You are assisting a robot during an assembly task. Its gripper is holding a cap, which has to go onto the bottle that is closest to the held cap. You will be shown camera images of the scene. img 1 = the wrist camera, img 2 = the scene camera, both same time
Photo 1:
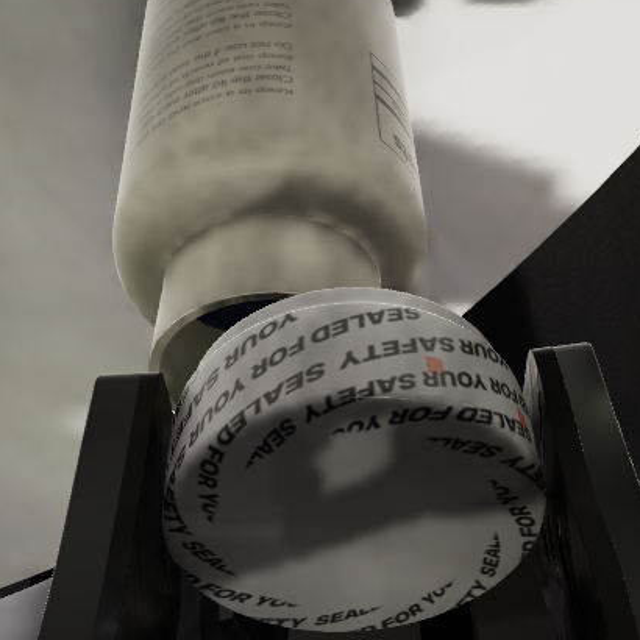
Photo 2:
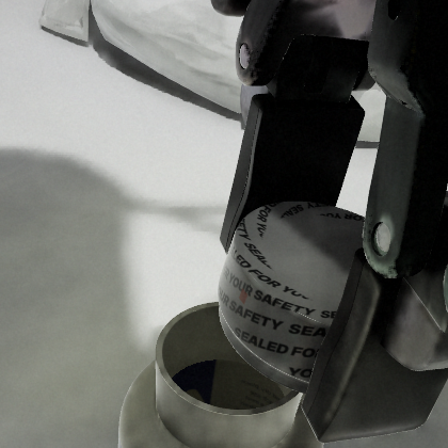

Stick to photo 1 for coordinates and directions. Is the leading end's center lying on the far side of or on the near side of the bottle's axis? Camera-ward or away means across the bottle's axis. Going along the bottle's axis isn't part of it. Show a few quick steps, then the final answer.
Photo 1: leading end at (349, 408), bottle at (273, 374)
Photo 2: leading end at (309, 329), bottle at (233, 353)
Let g be the gap along the axis, d the offset away from photo 1's camera, and s the offset to the right in photo 1
s ≈ 9.3 mm
In photo 1 it looks 4.0 mm out along the axis: 0.8 g + 0.61 d - 0.03 s = 4.0
In photo 2 it looks 14.1 mm across the axis (right is positive): -0.92 d + 0.39 s = 14.1
Solving: g = 14.0 mm, d = -11.4 mm
=> near side
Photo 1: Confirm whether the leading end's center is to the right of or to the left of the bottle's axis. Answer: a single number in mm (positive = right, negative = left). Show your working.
Leading end at (349, 408), bottle at (273, 374)
Gap along the axis ≈ 14.0 mm
Pushed straight on, it lands at (344, 317)
Its miss has a component of 71.7 px right
Scale that way ≈ 7.7 px/mm
Offset = 71.7 / 7.7 = 9.3 mm
=> 9.3
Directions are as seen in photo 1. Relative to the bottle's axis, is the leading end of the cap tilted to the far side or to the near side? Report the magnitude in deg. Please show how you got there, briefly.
Leading end at (349, 408)
10 mm back along its center line: (354, 474)
If it were straight, that would be at (354, 482)
The difference has a component of 7.2 px to the near side
At about 4.81 px/mm, that's 7.2 / 4.81 = 1.5 mm
Its tail end leans asin(1.5 / 10) = 9° that way, so its leading end points to the far side
=> far side, 9 degrees
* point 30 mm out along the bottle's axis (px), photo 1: (273, 584)
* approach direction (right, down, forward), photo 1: [-0.08, -0.75, 0.66]
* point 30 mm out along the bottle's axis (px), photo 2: (250, 241)
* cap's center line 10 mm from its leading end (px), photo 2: (325, 290)
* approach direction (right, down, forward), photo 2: [-0.09, 0.80, 0.59]
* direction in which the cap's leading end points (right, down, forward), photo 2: [-0.23, 0.81, 0.54]
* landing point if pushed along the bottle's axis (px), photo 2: (298, 378)
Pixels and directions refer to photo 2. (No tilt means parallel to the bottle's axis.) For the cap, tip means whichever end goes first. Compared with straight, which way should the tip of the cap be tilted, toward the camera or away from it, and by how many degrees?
Away from the camera, 4°
